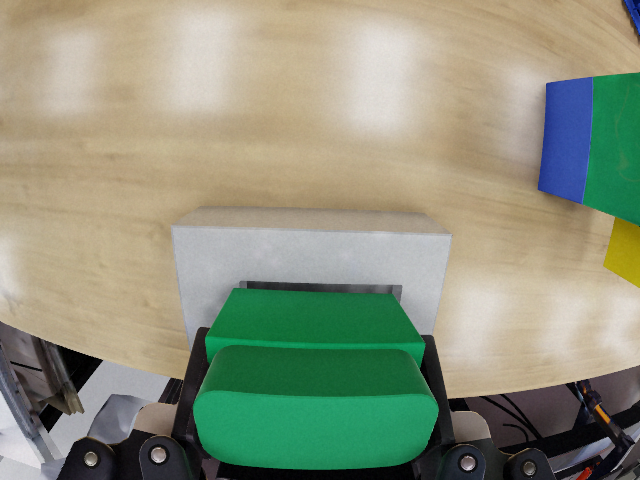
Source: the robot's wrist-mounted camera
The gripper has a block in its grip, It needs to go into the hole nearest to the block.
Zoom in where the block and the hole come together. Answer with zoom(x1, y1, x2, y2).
zoom(140, 110, 510, 480)
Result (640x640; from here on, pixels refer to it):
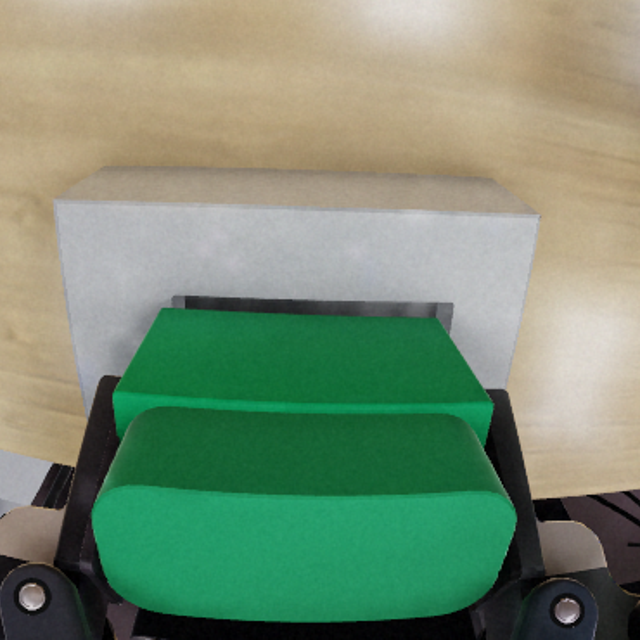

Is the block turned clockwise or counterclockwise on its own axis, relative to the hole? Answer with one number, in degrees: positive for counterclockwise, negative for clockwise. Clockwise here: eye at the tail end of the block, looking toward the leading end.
-1

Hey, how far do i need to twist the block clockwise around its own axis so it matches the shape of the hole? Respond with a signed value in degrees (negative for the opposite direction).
-1

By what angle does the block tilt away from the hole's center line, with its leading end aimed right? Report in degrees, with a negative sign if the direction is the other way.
-1

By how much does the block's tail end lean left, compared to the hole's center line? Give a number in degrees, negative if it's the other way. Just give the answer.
-1

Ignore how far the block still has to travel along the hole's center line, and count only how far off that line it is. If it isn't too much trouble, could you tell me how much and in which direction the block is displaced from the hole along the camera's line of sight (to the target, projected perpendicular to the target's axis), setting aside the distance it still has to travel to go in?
0.8 mm toward the camera

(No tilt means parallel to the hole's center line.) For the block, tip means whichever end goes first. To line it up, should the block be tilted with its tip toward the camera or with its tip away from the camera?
Tilt it 5° with its tip toward the camera.

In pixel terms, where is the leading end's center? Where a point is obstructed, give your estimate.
(297,375)

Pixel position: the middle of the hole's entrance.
(311,363)

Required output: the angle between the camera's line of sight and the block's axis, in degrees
29

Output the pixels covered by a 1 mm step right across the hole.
4.2

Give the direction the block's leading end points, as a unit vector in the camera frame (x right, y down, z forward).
[-0.04, -0.23, 0.97]

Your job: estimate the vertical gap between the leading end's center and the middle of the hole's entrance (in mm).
6.5

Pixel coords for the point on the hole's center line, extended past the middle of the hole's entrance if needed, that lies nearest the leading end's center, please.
(312,378)

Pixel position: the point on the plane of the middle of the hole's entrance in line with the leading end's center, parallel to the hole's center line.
(298,360)
